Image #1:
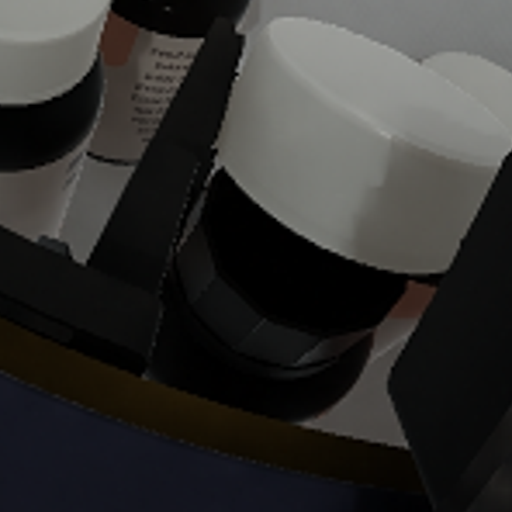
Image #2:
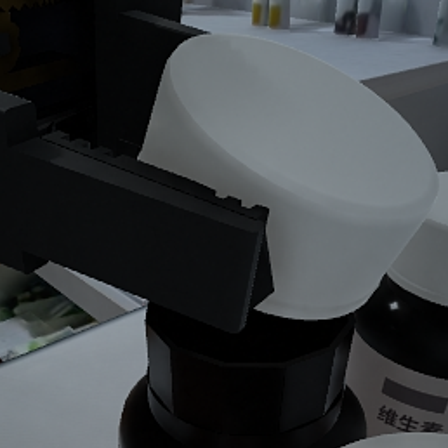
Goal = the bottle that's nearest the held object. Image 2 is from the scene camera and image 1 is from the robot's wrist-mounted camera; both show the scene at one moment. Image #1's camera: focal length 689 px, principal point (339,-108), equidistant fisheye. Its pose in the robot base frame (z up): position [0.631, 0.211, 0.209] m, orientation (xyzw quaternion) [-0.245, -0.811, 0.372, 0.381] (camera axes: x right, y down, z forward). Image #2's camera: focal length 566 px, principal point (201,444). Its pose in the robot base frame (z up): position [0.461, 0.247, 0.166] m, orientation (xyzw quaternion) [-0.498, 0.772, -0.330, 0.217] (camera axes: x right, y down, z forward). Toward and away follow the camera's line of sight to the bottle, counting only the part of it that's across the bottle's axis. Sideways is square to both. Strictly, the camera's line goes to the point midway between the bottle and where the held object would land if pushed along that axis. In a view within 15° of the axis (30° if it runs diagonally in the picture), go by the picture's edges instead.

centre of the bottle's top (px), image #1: (310,235)
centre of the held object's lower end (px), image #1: (343,180)
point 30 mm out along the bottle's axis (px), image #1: (389,143)
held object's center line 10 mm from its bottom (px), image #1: (371,132)
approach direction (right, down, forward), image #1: [-0.44, 0.79, 0.43]
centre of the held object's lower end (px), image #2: (261,220)
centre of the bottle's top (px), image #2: (248,306)
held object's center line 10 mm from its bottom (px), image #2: (286,170)
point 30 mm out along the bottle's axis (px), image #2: (257,143)
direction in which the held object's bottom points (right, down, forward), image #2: [-0.32, 0.52, 0.79]
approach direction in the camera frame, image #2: [0.01, 0.73, 0.69]
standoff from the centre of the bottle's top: 17.0 mm
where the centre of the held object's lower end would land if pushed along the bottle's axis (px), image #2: (255,304)
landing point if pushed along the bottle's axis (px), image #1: (302,229)
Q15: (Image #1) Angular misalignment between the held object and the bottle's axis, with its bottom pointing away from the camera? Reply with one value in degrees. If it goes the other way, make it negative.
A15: -21.7
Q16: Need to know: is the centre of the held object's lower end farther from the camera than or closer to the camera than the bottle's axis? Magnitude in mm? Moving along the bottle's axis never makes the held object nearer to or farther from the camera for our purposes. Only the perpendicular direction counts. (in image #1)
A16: 0.0 mm
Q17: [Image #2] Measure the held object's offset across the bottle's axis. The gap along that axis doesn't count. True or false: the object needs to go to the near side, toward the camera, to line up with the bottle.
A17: True
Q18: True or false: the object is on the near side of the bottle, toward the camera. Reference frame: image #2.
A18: False
